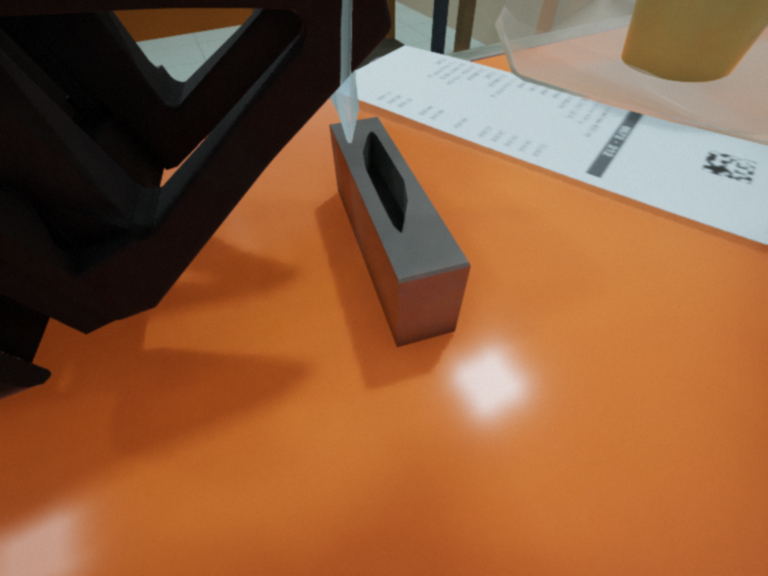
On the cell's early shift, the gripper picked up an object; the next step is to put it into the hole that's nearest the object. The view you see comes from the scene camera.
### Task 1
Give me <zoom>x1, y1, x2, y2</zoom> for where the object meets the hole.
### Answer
<zoom>210, 20, 470, 280</zoom>
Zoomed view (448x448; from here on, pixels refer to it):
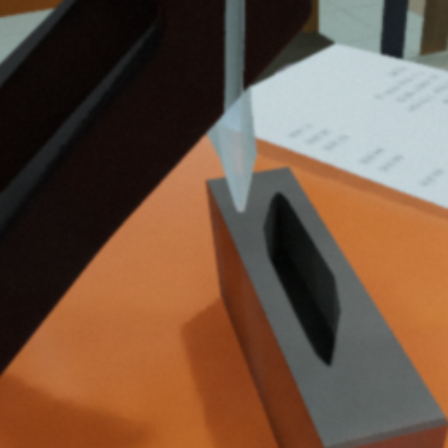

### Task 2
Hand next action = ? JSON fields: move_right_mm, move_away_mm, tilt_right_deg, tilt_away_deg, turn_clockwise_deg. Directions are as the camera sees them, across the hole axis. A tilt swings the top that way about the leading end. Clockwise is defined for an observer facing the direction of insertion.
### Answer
{"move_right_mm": 11.3, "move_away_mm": -1.1, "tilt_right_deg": -3, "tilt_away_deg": 1, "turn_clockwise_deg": 0}
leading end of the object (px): [219, 130]
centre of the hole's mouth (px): [300, 266]
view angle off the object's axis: 66.6 degrees
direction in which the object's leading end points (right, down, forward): [-0.03, 0.63, 0.77]

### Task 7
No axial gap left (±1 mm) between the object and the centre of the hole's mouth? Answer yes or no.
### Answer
no
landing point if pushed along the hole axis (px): [233, 266]
